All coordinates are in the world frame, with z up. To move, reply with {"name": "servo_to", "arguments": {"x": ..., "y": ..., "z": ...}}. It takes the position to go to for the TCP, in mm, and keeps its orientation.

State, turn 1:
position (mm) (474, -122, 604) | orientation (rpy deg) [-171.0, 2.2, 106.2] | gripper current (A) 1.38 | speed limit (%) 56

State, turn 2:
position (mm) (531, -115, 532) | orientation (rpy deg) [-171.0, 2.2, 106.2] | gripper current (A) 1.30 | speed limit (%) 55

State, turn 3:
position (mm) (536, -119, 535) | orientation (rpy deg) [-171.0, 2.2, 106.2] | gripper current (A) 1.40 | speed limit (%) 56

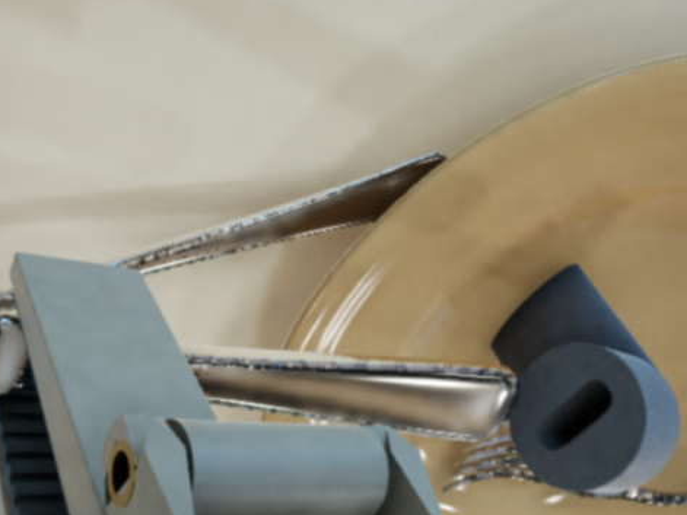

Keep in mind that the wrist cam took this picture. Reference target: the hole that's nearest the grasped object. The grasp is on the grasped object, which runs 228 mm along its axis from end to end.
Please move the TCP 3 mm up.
{"name": "servo_to", "arguments": {"x": 536, "y": -119, "z": 538}}
